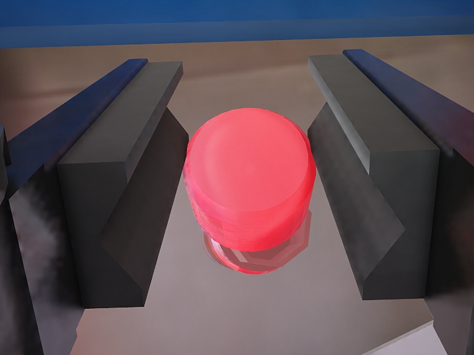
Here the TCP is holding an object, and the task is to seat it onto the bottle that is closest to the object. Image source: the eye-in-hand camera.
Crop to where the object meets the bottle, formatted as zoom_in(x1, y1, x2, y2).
zoom_in(160, 120, 380, 340)
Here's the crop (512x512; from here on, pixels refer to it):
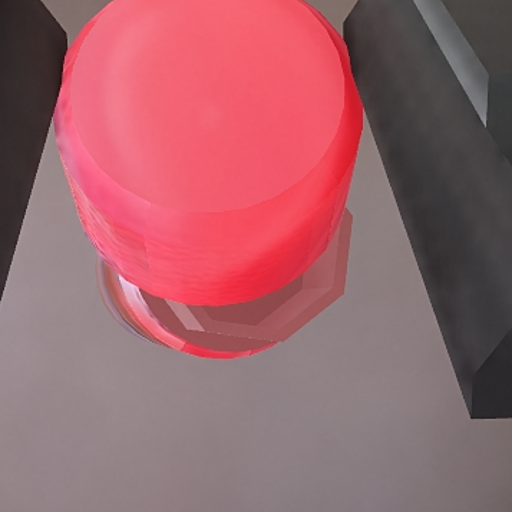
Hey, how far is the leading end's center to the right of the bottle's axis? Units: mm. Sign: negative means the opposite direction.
-7.4
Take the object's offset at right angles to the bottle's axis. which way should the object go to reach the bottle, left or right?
right
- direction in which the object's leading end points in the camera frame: [0.04, 0.45, 0.89]
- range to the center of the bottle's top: 14.6 cm
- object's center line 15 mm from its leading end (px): [207, 108]
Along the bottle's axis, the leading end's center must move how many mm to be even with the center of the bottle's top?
Hard to tell from nearly end-on: about 9 to 25 mm. A side view would settle it.
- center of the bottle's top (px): [256, 241]
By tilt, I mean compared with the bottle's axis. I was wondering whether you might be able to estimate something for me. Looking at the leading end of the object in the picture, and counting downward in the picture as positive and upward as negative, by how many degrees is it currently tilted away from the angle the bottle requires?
+18°
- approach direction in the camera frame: [-0.12, 0.14, 0.98]
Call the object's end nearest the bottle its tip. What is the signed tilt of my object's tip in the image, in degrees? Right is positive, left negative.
8°
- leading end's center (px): [209, 175]
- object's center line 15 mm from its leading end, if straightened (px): [232, 157]
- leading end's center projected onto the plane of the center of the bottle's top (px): [192, 188]
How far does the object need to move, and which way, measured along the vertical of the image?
6.1 mm toward the bottom
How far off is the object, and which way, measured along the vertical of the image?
6.1 mm toward the top
